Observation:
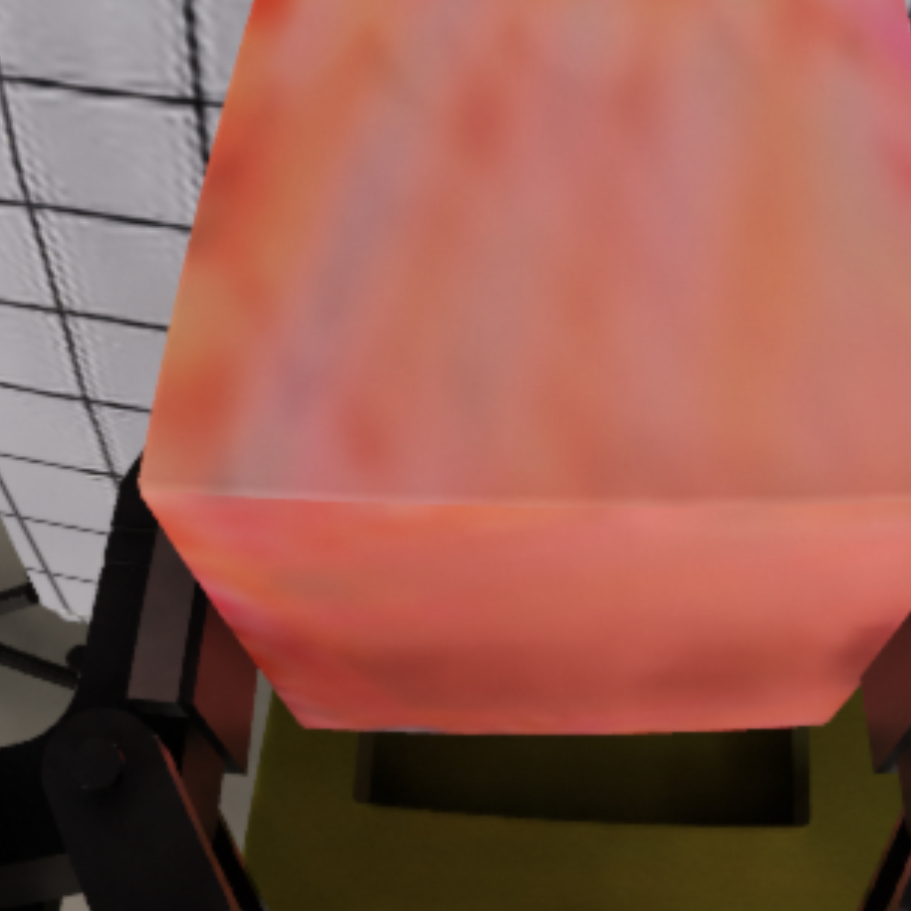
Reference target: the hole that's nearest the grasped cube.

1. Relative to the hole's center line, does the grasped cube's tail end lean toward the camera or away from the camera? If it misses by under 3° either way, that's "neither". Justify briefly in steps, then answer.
If it were straight, the grasped cube would be seen about 33° from end-on
It's seen about 26° from end-on
Its tail end leans 33 - 26 = 7° toward the camera, so its leading end points away from the camera
So: Toward
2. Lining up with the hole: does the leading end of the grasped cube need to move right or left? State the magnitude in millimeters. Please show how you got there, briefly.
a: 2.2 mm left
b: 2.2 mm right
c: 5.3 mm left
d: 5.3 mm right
Leading end at (555, 499), hole at (586, 621)
Gap along the axis ≈ 37.5 mm
Pushed straight in, it lands at (555, 621)
Its miss has a component of 31.6 px left
Scale that way ≈ 6.01 px/mm
Offset = 31.6 / 6.01 = 5.3 mm
So: d
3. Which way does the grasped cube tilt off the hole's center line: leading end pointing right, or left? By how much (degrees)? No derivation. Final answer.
Left, 1°
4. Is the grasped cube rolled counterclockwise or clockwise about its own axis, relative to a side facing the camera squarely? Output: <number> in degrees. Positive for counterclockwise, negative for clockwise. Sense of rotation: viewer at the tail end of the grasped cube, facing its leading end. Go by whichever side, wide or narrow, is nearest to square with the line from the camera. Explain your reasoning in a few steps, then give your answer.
Across its leading end, its midline runs from (304, 493) to (805, 496)
Square to the camera, that would run from (305, 485) to (806, 503)
So it's rolled about 2° counterclockwise
So: 2
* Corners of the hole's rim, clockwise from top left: (398, 436), (794, 459), (819, 826), (338, 801)
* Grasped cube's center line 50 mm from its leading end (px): (562, 289)
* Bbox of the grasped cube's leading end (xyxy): [283, 295, 835, 728]
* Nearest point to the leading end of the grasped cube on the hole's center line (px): (593, 499)
